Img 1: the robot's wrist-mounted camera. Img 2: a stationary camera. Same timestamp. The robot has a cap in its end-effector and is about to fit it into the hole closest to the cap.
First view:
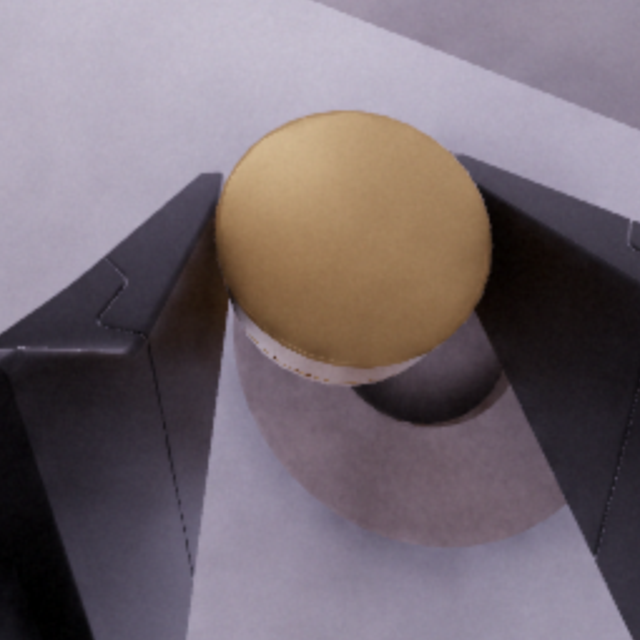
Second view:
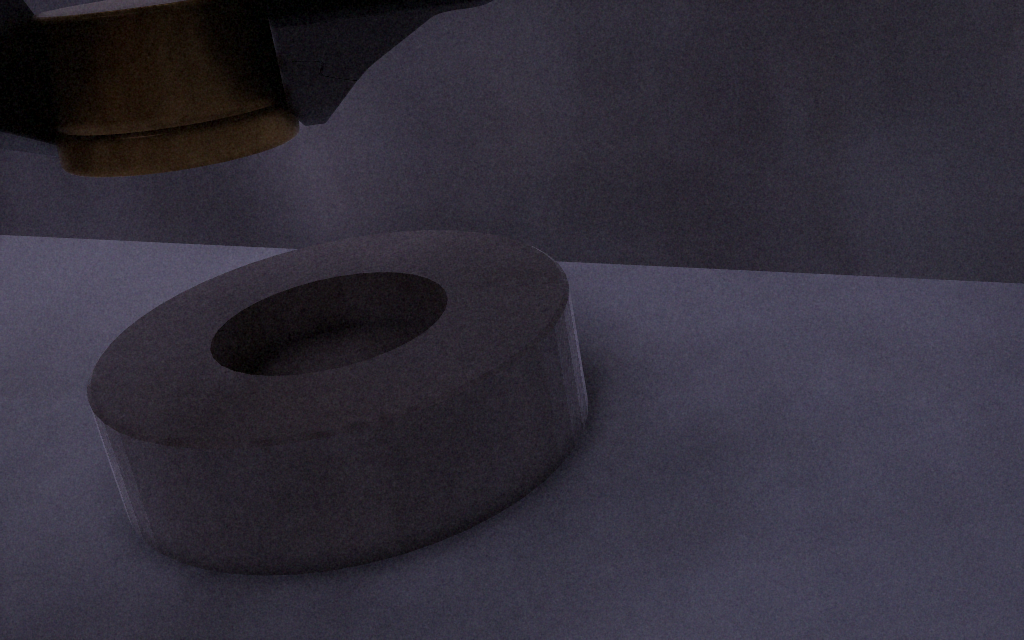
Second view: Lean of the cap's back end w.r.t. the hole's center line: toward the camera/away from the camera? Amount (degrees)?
away, 4°
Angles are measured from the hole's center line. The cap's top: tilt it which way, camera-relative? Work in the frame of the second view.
Toward the camera.
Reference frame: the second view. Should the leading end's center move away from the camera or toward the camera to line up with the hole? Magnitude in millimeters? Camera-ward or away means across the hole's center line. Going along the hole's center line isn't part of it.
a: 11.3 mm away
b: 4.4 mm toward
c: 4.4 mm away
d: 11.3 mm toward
d
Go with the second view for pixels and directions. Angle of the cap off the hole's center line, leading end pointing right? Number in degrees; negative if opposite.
-4
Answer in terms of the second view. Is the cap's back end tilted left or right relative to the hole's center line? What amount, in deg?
right, 4°
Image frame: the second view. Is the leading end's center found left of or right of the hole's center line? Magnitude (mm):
left, 15.6 mm
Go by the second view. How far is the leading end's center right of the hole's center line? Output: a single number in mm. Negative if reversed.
-15.6
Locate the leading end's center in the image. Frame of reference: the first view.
(337, 269)
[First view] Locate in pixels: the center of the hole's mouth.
(421, 324)
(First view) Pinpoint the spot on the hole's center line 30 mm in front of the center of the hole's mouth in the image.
(451, 309)
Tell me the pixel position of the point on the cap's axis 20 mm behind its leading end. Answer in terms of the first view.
(348, 231)
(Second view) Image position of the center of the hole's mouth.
(329, 320)
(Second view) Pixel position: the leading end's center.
(183, 150)
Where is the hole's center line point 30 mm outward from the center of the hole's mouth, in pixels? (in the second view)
(286, 146)
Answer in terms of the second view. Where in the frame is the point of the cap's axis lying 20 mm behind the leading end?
(157, 24)
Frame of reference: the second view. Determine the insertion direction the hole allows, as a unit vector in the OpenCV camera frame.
[0.17, 0.90, 0.40]
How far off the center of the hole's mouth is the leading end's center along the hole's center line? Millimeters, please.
30.4 mm
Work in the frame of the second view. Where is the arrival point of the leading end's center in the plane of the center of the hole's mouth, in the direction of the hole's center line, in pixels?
(231, 319)
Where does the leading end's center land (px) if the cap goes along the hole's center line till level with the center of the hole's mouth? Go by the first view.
(333, 293)
